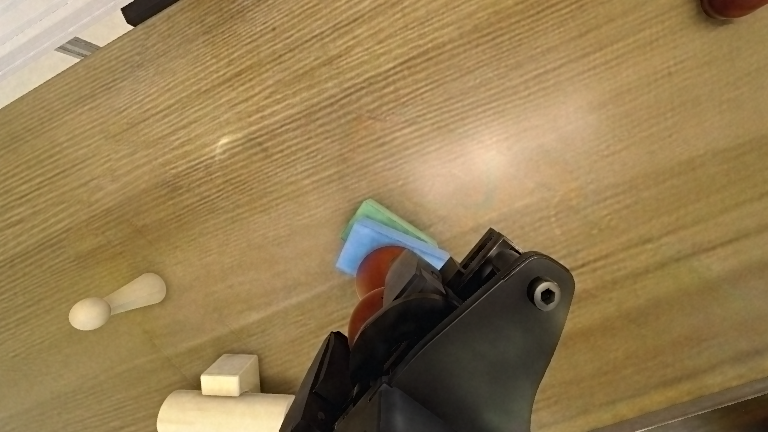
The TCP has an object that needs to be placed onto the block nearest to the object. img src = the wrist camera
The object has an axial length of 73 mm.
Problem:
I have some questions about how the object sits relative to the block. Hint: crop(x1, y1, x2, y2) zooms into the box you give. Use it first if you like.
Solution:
crop(320, 190, 540, 410)
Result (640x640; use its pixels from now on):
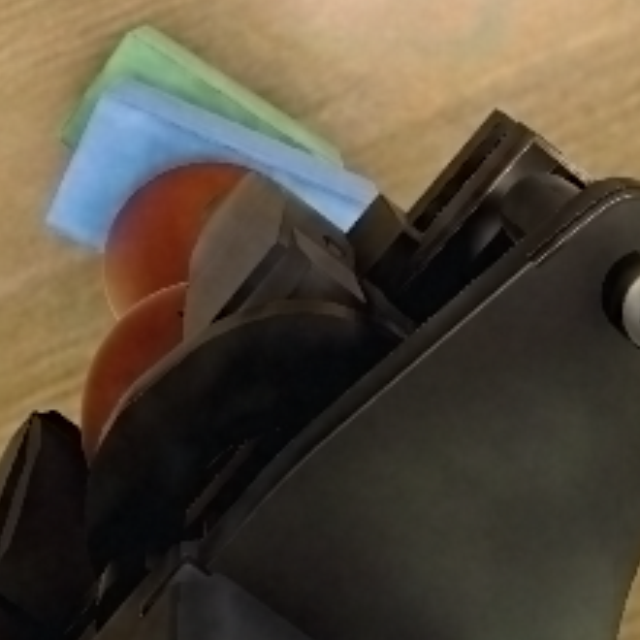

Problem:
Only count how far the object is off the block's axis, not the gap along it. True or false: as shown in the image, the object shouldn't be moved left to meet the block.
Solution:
False

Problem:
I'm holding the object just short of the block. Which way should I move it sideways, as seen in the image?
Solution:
Left.

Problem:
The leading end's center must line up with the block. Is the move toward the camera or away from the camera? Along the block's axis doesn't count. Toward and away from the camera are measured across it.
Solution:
Toward

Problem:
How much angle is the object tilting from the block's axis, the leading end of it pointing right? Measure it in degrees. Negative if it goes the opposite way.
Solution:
-4

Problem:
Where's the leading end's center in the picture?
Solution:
(211, 265)

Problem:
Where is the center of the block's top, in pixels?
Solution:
(212, 222)

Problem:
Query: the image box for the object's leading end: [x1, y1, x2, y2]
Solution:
[103, 159, 320, 369]

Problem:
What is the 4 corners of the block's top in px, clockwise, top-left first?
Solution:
(94, 89), (393, 217), (330, 354), (39, 227)

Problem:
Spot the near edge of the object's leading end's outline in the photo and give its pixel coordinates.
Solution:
(237, 162)

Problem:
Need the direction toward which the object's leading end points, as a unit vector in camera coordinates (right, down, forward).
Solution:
[0.03, -0.12, 0.99]

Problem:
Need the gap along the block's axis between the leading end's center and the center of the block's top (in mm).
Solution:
6 mm

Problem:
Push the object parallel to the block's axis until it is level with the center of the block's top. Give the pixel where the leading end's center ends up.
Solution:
(214, 255)
